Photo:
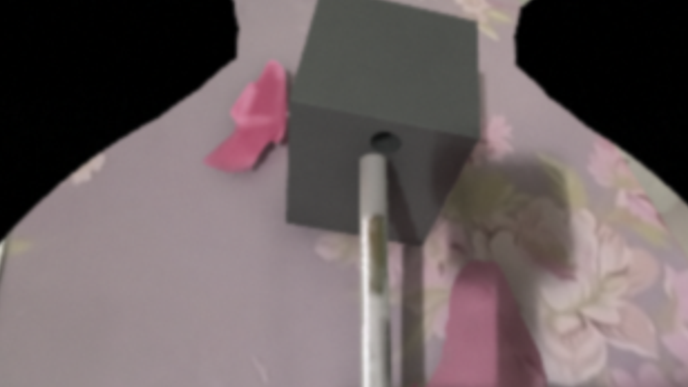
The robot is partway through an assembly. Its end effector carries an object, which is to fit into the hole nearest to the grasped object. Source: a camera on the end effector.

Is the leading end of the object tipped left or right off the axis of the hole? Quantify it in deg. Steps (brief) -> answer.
Leading end at [373, 159]
50 mm back along its center line: [375, 325]
If it were straight, that would be at [352, 314]
The difference has a component of 24.7 px right
At about 3.87 px/mm, that's 24.7 / 3.87 = 6.4 mm
Its rear end leans asin(6.4 / 50) = 7° that way, so its leading end points left
Answer: 7° left

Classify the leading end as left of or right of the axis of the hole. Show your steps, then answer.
Leading end at [373, 159], hole at [385, 142]
Gap along the axis ≈ 5.5 mm
Pushed straight in, it lands at [375, 146]
Its miss has a component of 10.3 px left
Scale that way ≈ 3.21 px/mm
Offset = 10.3 / 3.21 = 3.2 mm
Answer: Left

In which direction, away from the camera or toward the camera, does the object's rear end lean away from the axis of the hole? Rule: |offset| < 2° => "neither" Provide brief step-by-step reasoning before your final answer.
If it were straight, the object would be seen about 50° from end-on
It's seen about 62° from end-on
Its rear end leans 62 - 50 = 12° away from the camera, so its leading end points toward the camera
Answer: Away

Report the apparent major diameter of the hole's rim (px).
31

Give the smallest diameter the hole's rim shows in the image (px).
21

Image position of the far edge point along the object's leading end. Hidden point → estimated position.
[372, 165]

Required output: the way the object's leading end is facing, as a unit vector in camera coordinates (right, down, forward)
[-0.02, -0.93, 0.38]

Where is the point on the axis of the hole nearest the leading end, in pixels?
[384, 156]
